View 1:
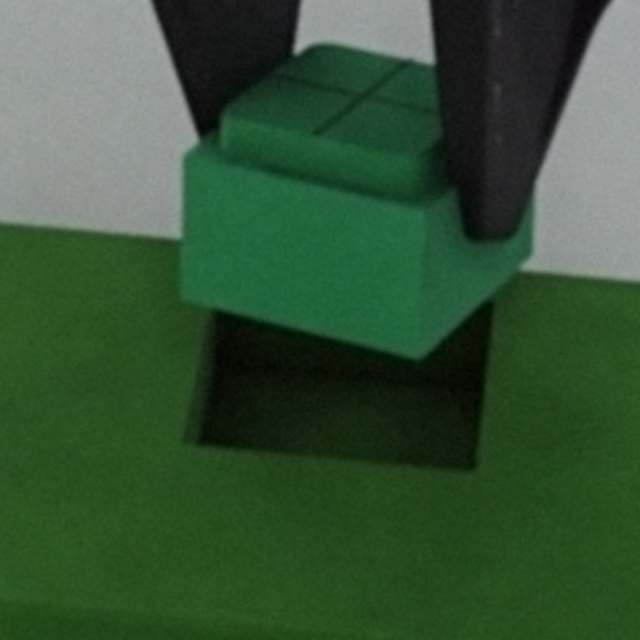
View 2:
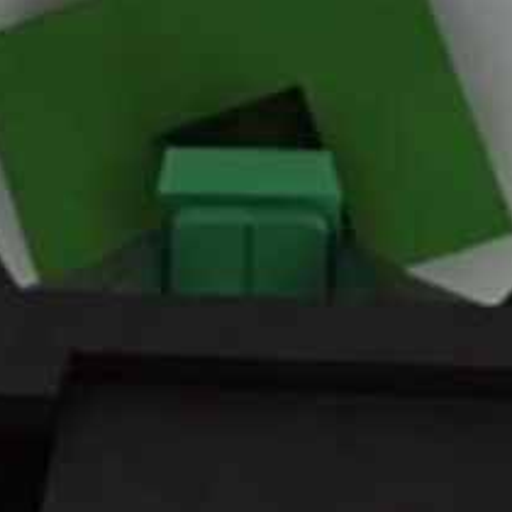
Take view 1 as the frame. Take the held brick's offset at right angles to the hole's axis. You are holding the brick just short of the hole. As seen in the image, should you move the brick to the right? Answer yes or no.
No
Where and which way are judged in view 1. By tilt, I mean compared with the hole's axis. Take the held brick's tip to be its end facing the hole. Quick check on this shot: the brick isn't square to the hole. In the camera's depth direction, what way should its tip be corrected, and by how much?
Away from the camera, 9°
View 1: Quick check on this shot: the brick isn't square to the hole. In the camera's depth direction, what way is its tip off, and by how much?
Toward the camera, 9°
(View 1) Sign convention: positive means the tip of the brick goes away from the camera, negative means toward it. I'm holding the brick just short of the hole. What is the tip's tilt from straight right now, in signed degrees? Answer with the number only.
-9
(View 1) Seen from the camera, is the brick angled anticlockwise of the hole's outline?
No
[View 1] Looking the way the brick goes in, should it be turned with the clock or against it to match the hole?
Against it
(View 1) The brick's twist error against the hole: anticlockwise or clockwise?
The twist error is clockwise.
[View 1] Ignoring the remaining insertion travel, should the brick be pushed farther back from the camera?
No.
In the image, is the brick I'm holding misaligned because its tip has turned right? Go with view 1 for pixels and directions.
Yes
